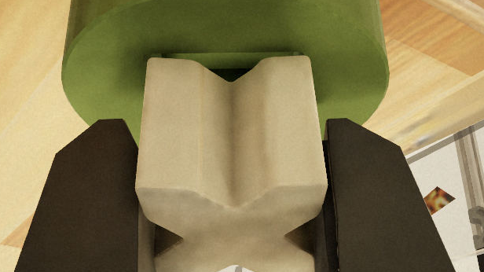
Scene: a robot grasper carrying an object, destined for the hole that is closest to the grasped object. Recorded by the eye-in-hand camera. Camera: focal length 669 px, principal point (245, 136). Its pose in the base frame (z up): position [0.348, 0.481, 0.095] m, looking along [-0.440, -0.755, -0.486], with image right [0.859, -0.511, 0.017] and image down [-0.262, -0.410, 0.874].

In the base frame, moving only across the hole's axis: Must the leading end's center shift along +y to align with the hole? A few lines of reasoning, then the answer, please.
Move right ≈ -0.7 mm, along [0.85, -0.53, 0.00]
Move to the far side ≈ 3.8 mm, along [-0.53, -0.85, 0.00]
y: -0.7 × -0.53 + 3.8 × -0.85 = -2.9 mm
So: No
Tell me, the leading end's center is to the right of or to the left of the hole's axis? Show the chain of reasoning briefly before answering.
Leading end at (230, 111), hole at (226, 96)
Gap along the axis ≈ 5.3 mm
Pushed straight in, it lands at (230, 84)
Its miss has a component of 4.2 px right
Scale that way ≈ 5.89 px/mm
Offset = 4.2 / 5.89 = 0.7 mm
So: Right
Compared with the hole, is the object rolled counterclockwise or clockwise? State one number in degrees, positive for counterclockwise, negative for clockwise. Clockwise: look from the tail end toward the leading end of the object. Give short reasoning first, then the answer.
Across its leading end, its midline runs from (154, 112) to (306, 110)
Matched to the hole, that would run from (154, 113) to (306, 109)
So it's rolled about 1° clockwise
So: -1
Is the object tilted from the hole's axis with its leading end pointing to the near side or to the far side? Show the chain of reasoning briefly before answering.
If it were straight, the object would be seen about 59° from end-on
It's seen about 46° from end-on
Its tail end leans 59 - 46 = 13° to the near side, so its leading end points to the far side
So: Far side
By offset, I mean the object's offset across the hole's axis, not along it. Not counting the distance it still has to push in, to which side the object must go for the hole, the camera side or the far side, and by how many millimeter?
To the far side, 3.8 mm.
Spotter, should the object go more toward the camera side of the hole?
No
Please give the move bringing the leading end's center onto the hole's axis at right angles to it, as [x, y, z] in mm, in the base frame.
[-2.6, -2.8, 0.0]
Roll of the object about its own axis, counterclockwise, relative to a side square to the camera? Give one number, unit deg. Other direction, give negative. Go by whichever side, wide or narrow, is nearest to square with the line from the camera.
0
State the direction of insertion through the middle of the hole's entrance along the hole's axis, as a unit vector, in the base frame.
[0.00, 0.00, -1.00]
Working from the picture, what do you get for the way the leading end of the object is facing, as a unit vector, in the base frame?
[-0.12, -0.18, -0.98]
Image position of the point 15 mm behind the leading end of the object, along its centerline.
(232, 184)
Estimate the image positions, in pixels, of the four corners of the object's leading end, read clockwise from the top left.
(147, 56), (312, 53), (301, 158), (161, 160)
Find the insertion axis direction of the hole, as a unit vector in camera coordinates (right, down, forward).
[-0.02, -0.87, 0.49]
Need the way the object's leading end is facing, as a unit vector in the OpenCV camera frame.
[-0.03, -0.75, 0.66]
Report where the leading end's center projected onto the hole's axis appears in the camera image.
(226, 123)
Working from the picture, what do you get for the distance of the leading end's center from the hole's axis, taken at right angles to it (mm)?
3.8
